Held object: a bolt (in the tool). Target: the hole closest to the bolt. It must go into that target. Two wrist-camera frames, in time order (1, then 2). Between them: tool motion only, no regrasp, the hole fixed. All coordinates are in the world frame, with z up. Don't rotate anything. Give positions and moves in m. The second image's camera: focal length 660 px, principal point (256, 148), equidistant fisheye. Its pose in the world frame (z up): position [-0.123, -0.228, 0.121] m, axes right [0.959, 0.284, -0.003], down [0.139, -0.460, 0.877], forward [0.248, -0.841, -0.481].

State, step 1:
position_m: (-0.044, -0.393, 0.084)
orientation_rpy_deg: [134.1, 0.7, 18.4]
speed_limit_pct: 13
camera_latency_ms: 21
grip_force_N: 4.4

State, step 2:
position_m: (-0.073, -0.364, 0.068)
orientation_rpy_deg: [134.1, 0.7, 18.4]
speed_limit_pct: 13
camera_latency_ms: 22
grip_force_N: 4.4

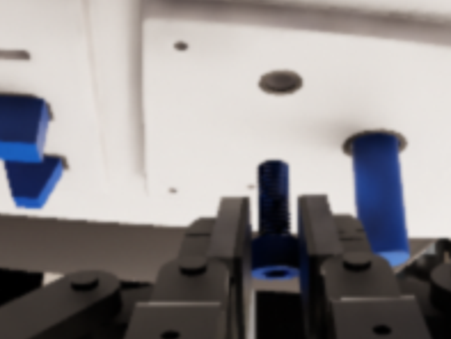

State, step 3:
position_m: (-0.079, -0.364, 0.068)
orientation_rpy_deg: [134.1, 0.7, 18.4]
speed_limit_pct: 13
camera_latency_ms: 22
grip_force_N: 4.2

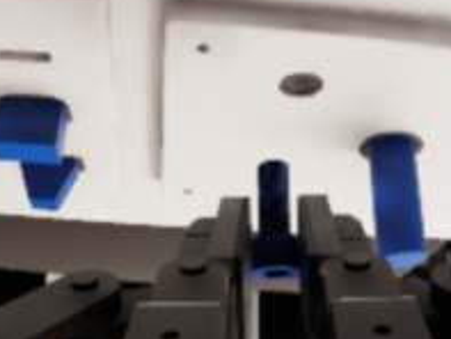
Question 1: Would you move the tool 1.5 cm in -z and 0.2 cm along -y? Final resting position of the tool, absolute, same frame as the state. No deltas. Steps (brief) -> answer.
Now at (-0.079, -0.364, 0.068)
Move by (0.000, -0.002, -0.015)
x: -0.079 + 0.000 = -0.079
y: -0.364 - 0.002 = -0.366
z: 0.068 - 0.015 = 0.053
=> (-0.079, -0.366, 0.053)

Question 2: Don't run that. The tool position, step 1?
(-0.044, -0.393, 0.084)
